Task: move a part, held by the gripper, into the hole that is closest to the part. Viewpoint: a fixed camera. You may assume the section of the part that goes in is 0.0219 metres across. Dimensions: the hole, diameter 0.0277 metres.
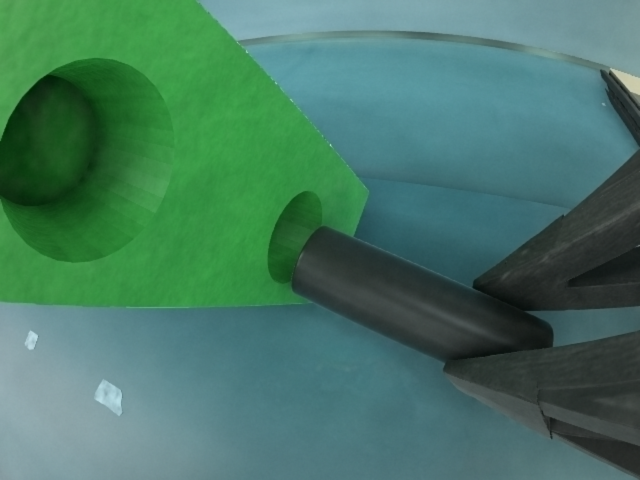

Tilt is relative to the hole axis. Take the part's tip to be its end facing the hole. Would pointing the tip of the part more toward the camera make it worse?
Yes
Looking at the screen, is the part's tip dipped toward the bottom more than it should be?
No
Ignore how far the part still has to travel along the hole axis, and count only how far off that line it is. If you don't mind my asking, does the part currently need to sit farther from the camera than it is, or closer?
closer
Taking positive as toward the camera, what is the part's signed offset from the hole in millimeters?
-5 mm
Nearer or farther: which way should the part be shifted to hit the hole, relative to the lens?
Nearer
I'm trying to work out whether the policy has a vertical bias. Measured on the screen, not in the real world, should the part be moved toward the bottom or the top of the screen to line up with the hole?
Top
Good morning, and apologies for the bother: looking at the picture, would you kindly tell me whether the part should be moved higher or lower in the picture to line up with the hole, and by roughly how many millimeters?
Higher, by 4 mm
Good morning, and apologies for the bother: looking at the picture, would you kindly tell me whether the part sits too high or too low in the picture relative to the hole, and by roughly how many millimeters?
Too low, by 4 mm
